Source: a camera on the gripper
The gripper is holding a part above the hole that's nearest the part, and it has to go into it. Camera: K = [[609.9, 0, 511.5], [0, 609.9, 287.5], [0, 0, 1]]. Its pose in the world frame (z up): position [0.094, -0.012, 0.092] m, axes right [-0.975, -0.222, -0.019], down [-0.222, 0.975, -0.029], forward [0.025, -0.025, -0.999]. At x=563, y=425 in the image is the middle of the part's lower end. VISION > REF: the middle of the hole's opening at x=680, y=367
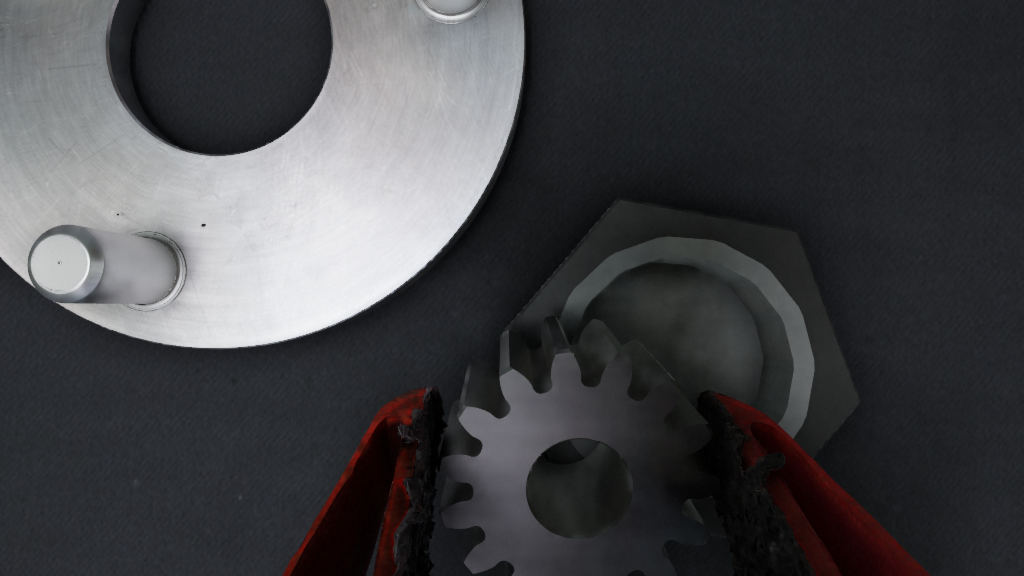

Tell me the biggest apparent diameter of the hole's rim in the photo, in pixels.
224 px
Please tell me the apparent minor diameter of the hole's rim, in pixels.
221 px
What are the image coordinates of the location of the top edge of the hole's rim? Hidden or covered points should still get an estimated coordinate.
x=679, y=256
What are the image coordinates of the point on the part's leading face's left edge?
x=450, y=426
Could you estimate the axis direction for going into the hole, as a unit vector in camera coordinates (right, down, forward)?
[0.02, 0.03, 1.00]
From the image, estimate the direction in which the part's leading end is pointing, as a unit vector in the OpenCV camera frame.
[-0.01, -0.15, 0.99]
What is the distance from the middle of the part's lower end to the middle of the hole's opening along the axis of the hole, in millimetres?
4.1 mm
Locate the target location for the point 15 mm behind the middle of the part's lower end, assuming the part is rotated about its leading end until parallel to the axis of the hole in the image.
x=569, y=443
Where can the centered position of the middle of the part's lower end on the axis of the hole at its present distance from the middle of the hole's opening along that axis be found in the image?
x=686, y=370
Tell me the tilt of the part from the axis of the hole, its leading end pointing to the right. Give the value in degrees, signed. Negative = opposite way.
-2
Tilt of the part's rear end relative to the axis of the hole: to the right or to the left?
right
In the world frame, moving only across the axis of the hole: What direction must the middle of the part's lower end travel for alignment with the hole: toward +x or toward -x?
-x
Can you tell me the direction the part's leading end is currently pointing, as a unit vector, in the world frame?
[0.07, -0.17, -0.98]
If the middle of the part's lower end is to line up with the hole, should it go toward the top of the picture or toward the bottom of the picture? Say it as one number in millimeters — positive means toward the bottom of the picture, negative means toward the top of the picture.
-10.5
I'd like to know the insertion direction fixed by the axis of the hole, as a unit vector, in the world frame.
[0.00, 0.00, -1.00]
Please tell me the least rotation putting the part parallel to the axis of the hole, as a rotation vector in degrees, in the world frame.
[10, 4, 0]
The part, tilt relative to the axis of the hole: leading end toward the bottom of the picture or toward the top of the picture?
up
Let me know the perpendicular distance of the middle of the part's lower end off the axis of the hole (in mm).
25.4 mm
